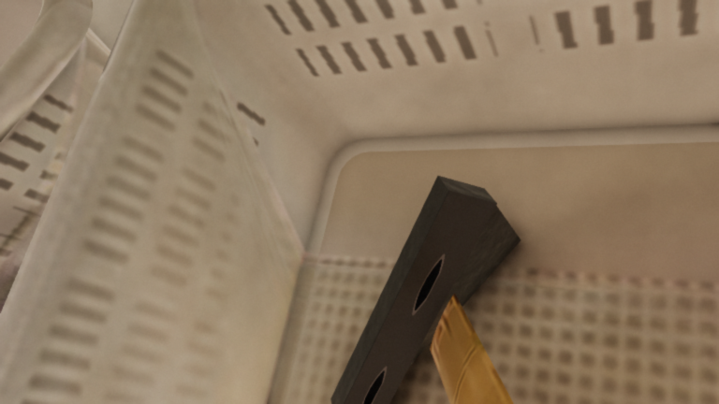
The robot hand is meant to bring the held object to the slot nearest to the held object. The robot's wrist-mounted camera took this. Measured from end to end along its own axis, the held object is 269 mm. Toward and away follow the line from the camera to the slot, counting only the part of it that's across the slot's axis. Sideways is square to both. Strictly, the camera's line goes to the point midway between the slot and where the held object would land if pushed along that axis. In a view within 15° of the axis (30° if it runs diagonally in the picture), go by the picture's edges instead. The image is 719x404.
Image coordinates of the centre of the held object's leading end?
[442, 321]

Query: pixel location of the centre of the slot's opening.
[427, 285]

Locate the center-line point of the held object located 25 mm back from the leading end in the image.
[454, 349]

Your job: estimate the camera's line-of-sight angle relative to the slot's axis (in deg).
42 degrees

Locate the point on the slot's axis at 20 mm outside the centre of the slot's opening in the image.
[440, 309]

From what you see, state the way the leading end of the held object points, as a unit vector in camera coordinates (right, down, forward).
[-0.09, -0.31, 0.95]

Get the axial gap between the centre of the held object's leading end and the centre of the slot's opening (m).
0.0215 m

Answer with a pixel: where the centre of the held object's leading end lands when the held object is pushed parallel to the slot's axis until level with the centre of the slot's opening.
[428, 294]

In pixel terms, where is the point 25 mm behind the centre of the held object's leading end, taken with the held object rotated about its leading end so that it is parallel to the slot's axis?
[460, 357]

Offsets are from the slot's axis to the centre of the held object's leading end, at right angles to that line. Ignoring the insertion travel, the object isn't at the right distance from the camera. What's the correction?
Bring it closer to the camera.

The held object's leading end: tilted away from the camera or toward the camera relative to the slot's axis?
away

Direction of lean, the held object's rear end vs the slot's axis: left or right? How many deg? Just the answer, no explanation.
left, 1 degree
